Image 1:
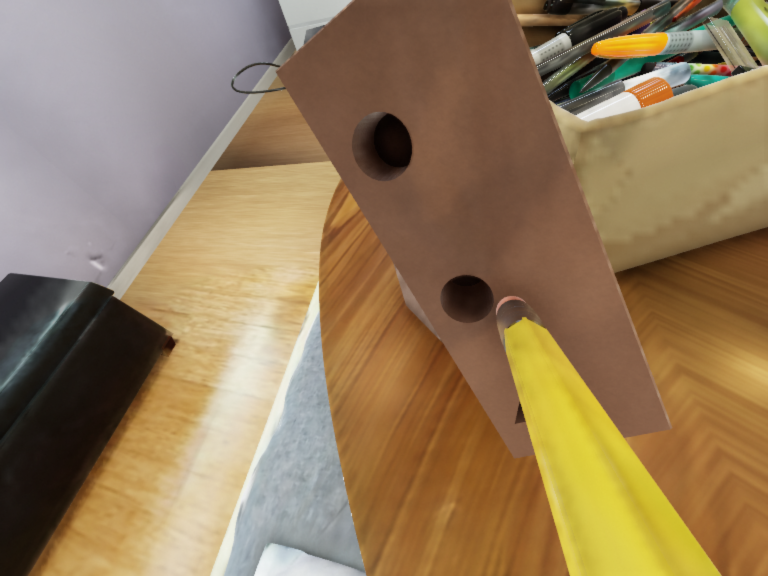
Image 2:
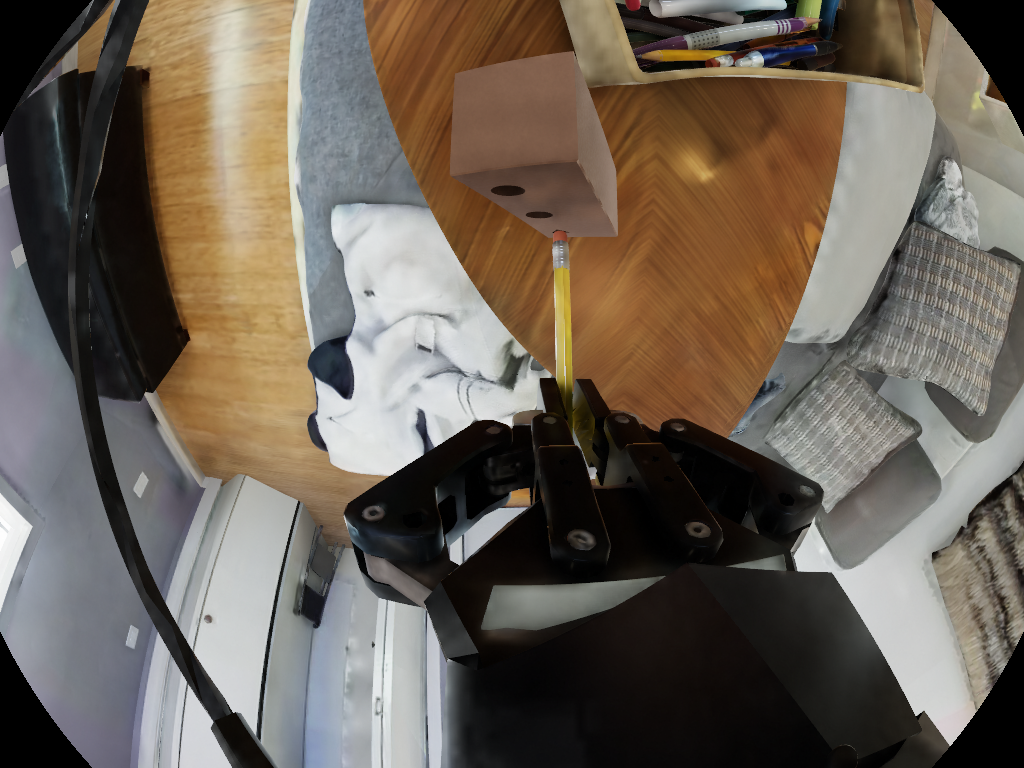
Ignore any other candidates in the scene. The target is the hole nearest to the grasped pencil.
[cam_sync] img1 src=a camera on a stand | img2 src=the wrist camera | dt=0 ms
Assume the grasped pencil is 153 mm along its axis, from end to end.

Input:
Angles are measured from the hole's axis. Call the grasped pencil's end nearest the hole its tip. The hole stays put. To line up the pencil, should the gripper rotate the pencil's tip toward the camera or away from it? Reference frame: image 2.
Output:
Rotate the tip 16° toward the camera.
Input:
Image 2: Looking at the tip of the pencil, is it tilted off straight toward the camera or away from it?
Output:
Away
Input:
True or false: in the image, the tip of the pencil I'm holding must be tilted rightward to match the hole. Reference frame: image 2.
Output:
True
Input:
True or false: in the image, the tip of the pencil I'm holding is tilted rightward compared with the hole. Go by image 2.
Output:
False
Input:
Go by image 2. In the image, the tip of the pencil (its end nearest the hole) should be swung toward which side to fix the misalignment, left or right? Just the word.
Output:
right
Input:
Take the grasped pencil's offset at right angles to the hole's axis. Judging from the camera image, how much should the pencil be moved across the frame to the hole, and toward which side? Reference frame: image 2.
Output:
9.5 mm toward the left
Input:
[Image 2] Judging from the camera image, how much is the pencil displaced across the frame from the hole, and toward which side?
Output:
9.5 mm toward the right
